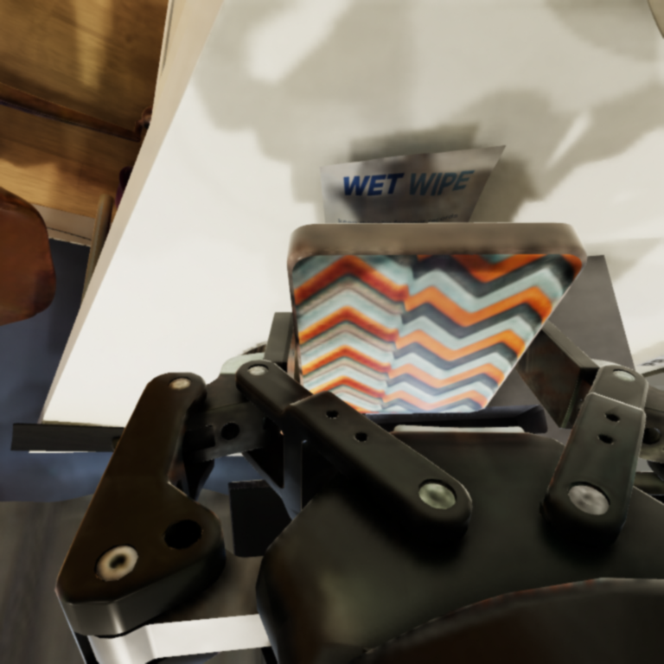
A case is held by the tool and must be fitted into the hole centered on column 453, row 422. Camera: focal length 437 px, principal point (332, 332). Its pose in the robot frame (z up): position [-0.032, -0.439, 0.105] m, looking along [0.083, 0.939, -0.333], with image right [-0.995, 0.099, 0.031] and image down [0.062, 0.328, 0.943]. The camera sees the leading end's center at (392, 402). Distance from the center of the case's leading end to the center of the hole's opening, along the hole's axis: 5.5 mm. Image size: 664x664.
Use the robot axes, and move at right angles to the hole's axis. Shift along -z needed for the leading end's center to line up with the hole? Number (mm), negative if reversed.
-10
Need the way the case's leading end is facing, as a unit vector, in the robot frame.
[0.11, 0.96, 0.25]
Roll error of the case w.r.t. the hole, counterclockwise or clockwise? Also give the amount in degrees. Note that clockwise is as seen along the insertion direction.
0°
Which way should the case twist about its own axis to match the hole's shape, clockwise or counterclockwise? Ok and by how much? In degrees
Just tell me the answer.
0°
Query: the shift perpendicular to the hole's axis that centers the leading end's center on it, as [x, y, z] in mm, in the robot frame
[-26.9, 0.0, 9.8]
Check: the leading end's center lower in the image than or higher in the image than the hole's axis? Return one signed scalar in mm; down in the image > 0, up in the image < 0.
-9
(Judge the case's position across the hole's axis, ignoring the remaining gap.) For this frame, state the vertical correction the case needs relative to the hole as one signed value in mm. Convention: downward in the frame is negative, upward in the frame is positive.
-9 mm
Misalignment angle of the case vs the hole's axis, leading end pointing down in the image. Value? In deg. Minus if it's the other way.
15
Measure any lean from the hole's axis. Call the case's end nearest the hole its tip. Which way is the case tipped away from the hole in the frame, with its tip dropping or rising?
dropping
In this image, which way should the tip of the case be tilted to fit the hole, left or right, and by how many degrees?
Right, 6 degrees
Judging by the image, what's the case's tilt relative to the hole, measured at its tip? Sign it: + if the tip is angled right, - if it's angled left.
-6°
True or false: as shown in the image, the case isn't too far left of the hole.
False
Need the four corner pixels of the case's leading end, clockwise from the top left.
(310, 391), (471, 389), (476, 413), (310, 415)
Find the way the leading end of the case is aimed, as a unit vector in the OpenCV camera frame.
[-0.01, 0.56, 0.83]
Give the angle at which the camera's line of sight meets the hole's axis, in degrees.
12
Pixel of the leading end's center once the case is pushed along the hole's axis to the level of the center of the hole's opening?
(392, 404)
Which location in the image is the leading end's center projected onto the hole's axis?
(455, 421)
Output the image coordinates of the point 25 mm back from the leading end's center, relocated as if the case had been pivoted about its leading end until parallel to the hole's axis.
(394, 391)
